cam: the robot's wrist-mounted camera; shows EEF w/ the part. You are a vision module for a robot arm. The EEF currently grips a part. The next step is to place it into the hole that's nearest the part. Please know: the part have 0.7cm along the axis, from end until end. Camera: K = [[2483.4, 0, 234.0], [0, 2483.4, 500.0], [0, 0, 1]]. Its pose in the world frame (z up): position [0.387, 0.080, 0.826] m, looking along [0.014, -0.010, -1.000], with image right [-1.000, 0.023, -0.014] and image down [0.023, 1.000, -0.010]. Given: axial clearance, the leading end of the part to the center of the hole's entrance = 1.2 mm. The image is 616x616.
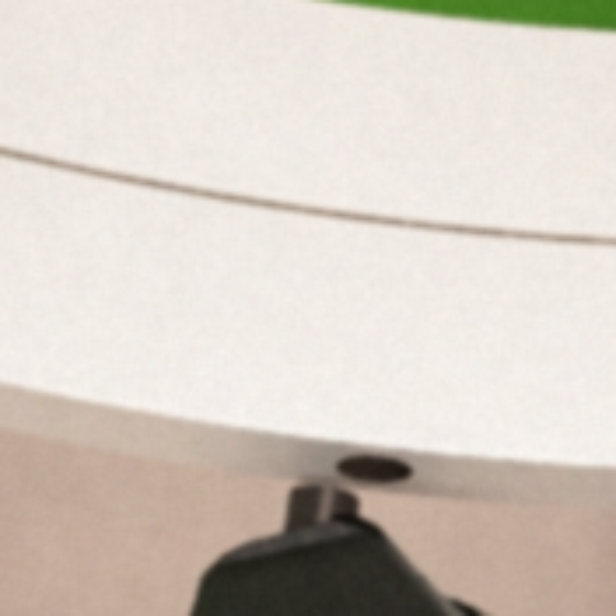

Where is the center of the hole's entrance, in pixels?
(374, 469)
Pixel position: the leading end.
(324, 497)
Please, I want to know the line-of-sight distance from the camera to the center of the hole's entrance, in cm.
14.3 cm
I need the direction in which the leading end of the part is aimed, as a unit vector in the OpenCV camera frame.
[0.13, -0.94, 0.32]
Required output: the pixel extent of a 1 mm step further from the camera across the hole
6.0
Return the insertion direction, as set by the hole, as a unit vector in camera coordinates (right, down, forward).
[0.10, -0.94, 0.33]
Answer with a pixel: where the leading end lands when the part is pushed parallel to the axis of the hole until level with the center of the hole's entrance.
(326, 477)
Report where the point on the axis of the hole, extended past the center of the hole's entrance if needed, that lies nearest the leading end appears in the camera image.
(372, 489)
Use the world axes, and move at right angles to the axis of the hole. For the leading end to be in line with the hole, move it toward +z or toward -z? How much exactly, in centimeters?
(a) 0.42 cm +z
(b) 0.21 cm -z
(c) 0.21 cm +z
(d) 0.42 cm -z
c
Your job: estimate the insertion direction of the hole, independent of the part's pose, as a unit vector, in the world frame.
[-0.11, -0.94, -0.32]
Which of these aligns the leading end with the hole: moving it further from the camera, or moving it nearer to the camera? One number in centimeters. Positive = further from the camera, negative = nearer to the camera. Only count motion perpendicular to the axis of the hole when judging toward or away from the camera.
-0.21
